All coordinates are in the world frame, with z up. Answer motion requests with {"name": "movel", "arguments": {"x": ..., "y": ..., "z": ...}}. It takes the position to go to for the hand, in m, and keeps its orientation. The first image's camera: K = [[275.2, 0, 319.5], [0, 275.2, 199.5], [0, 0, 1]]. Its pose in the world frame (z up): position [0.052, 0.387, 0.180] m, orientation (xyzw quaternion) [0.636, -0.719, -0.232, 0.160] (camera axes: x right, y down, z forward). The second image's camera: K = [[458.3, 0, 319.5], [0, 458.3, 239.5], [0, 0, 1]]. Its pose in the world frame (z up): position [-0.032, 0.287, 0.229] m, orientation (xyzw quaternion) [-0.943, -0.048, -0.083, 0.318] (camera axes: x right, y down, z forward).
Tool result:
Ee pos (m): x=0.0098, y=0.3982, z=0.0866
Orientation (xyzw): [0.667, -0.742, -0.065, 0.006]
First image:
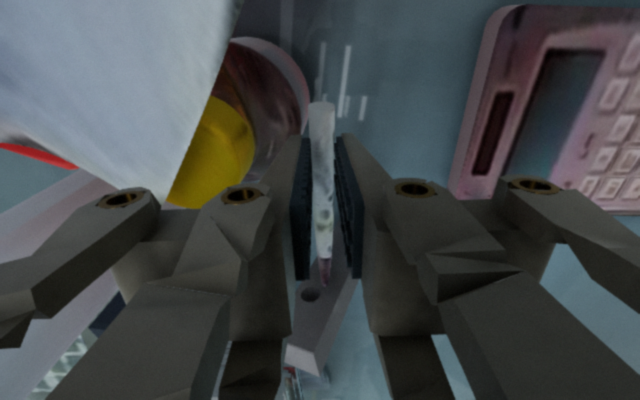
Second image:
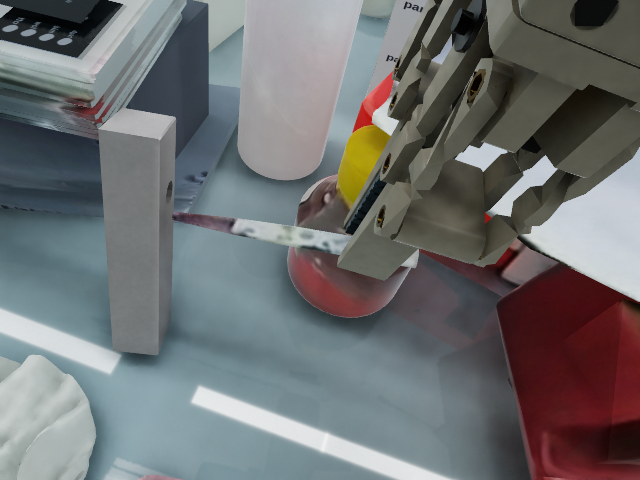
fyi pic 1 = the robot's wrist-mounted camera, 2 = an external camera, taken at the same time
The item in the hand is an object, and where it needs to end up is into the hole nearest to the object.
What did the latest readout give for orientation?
[0.667, -0.742, -0.065, 0.006]
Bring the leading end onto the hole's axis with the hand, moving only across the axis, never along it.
{"name": "movel", "arguments": {"x": 0.0098, "y": 0.4067, "z": 0.0903}}
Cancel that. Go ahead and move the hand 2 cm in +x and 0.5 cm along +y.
{"name": "movel", "arguments": {"x": 0.0298, "y": 0.4032, "z": 0.0866}}
